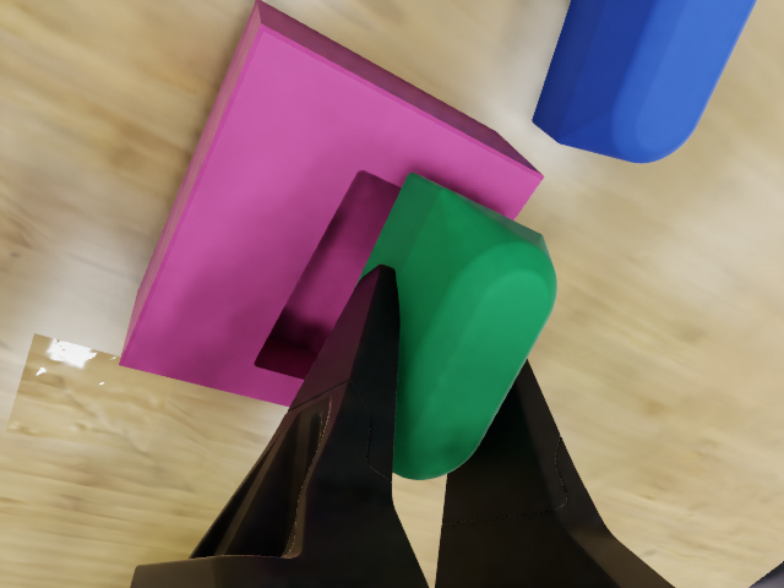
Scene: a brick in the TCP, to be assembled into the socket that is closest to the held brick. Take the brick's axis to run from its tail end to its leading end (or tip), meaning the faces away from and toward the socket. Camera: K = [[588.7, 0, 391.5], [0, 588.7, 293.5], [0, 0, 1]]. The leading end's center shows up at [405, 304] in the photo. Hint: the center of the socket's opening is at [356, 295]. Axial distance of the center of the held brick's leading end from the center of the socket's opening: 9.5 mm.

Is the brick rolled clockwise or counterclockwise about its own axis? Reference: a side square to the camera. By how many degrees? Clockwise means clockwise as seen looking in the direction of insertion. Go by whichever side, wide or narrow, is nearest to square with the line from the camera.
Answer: counterclockwise, 22°

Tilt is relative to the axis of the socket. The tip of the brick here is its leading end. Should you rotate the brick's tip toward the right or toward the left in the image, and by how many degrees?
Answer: Toward the right, 12°

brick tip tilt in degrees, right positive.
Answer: -12

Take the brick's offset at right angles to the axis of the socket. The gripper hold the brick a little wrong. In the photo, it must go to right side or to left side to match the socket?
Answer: Left side

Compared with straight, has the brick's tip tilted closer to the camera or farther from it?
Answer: Farther from the camera.

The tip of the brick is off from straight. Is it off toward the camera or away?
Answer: away

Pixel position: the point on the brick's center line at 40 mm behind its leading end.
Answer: [478, 377]

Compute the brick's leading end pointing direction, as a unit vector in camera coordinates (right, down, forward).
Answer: [-0.36, -0.37, 0.86]

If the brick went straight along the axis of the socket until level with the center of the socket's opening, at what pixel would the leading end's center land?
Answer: [398, 285]

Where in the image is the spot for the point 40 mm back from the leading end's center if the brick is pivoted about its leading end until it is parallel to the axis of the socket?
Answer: [448, 410]
